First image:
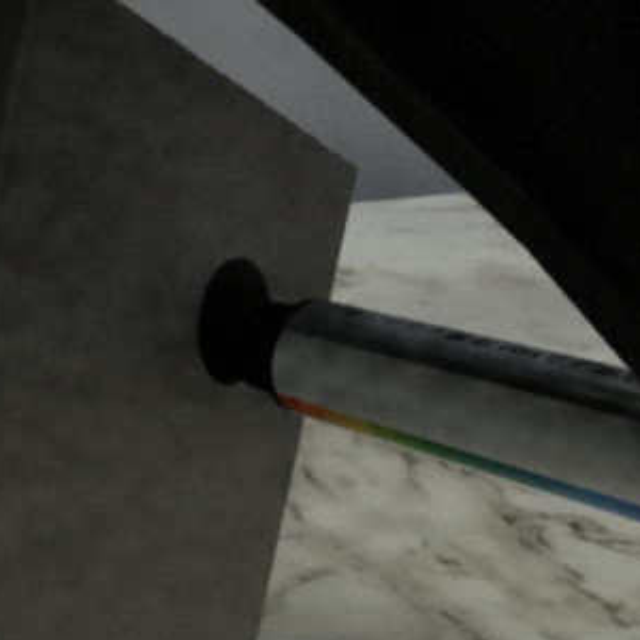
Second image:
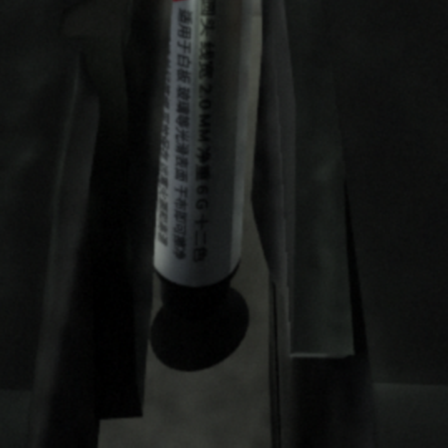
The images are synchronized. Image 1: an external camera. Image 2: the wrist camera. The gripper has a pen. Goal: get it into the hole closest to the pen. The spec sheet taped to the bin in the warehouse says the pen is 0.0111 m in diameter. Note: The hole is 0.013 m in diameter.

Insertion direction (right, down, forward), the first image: [-0.77, -0.18, 0.62]
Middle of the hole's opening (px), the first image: (235, 322)
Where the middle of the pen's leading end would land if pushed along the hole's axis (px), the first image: (234, 340)
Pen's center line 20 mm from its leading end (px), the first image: (411, 384)
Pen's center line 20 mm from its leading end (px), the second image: (198, 174)
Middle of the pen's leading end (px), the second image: (194, 294)
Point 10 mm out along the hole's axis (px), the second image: (179, 272)
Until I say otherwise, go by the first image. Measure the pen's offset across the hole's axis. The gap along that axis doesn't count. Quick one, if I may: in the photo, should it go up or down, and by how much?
Up, 1.9 mm
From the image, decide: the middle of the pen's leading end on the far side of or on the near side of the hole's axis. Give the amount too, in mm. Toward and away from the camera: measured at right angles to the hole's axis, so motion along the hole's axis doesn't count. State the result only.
0.3 mm to the far side
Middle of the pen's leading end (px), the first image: (263, 344)
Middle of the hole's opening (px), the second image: (199, 325)
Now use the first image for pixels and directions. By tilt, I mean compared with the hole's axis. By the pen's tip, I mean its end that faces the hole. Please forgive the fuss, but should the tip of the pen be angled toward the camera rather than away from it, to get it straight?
Yes
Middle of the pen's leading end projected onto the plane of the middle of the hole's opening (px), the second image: (201, 312)
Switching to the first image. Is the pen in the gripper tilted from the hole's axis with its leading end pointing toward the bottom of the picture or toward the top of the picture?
Up
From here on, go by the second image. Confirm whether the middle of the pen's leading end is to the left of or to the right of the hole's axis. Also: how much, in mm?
0.8 mm right
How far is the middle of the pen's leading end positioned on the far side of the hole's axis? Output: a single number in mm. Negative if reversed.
1.7
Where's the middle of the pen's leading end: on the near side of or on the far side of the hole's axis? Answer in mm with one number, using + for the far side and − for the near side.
1.7
